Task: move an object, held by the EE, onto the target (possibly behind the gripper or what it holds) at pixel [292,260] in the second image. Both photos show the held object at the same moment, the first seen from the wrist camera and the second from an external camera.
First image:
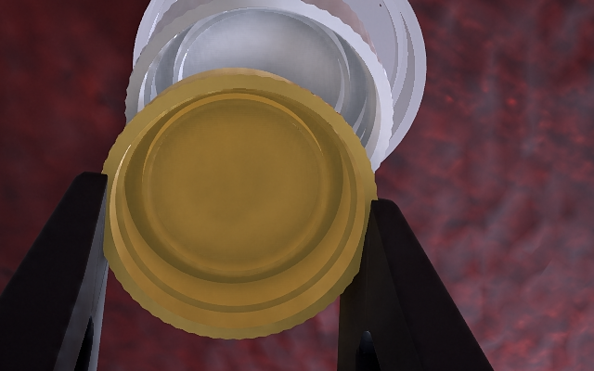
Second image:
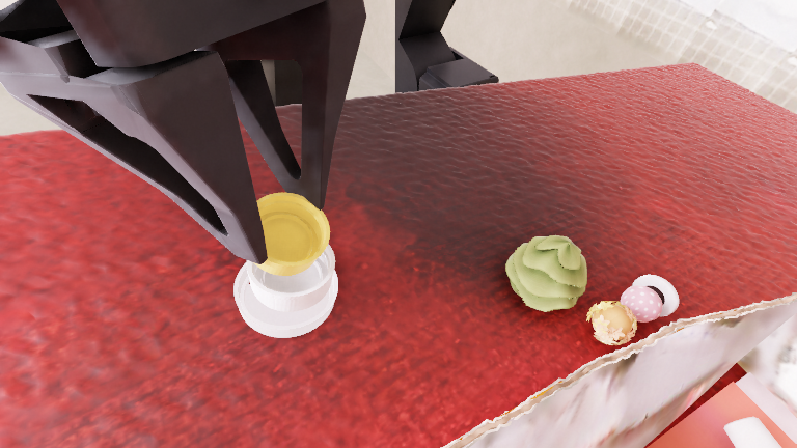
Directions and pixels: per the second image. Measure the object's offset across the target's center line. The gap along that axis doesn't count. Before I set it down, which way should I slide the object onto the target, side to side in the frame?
Right
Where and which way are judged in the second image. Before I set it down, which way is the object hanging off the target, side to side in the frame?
Left
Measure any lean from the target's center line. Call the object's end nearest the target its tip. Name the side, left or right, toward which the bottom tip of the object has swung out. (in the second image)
left
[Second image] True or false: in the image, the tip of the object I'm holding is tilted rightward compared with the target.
False
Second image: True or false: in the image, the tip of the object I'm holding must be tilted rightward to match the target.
True
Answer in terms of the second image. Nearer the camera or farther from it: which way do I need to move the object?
Nearer the camera.
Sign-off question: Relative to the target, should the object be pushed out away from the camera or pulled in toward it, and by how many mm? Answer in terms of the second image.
In toward the camera, 6.0 mm
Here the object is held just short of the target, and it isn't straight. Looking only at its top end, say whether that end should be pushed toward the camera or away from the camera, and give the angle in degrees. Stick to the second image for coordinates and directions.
Away from the camera, 14.2°
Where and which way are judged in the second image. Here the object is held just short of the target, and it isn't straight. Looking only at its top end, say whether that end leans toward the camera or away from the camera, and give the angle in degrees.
Toward the camera, 14.2°
